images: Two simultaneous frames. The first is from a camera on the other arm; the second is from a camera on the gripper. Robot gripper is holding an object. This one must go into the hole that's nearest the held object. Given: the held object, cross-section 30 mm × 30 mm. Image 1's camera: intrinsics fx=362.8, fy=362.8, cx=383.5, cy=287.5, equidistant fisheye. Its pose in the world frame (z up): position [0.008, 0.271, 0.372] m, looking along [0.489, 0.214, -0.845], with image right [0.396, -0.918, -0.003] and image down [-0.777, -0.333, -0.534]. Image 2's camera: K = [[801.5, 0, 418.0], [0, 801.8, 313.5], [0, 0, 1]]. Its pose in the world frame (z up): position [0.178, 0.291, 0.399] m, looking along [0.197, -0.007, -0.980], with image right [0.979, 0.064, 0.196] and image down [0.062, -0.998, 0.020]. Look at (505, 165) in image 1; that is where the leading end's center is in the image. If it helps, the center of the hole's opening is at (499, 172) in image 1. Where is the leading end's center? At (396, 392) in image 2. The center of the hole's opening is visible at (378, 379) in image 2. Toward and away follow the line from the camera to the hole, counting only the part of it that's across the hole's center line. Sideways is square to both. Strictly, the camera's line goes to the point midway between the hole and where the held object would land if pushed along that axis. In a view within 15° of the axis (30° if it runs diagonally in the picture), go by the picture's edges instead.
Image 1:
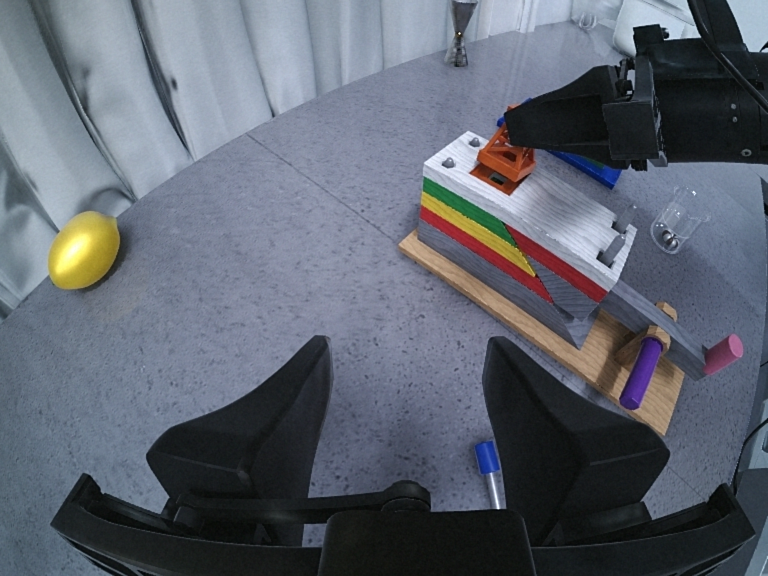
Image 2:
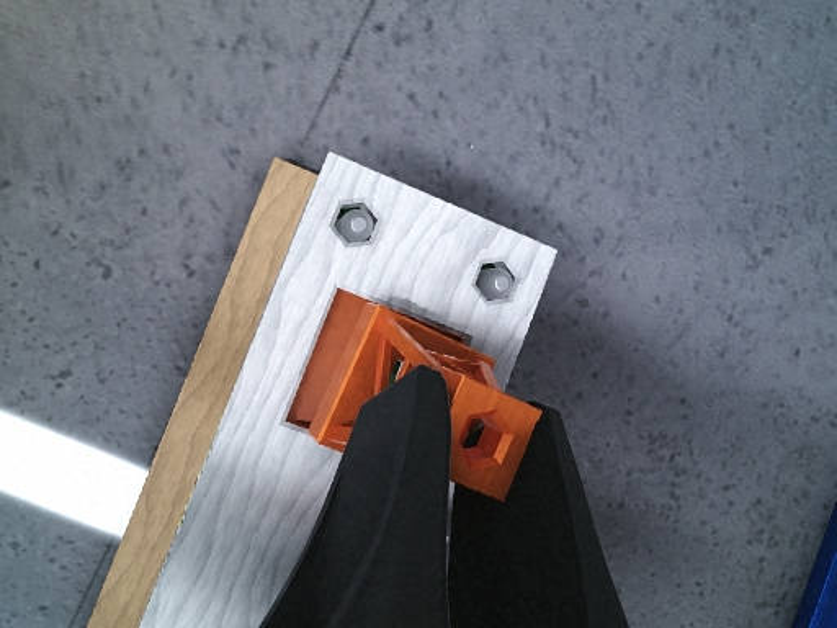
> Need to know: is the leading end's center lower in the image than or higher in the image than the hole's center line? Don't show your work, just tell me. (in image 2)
lower
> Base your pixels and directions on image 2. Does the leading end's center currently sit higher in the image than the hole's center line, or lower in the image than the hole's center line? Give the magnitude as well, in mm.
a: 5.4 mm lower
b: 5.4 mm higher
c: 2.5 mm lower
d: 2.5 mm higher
c
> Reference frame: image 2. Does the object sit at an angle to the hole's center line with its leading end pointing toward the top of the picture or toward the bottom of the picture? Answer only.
up
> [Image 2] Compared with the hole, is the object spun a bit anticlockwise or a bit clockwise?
clockwise
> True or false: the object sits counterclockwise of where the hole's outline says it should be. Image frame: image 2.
False.
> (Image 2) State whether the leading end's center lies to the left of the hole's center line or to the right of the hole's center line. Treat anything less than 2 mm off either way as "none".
right
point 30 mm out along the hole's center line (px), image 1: (509, 135)
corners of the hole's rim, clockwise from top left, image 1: (466, 172), (490, 152), (530, 173), (509, 196)
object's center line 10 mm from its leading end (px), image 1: (510, 153)
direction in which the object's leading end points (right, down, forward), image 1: [-0.14, 0.66, 0.74]
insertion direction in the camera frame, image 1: [0.00, 0.53, 0.85]
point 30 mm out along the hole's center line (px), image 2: (402, 395)
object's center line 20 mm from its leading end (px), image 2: (434, 412)
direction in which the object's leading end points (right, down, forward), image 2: [-0.39, -0.10, 0.92]
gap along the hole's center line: 4.1 mm
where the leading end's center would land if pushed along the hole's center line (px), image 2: (393, 390)
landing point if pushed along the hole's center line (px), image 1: (503, 170)
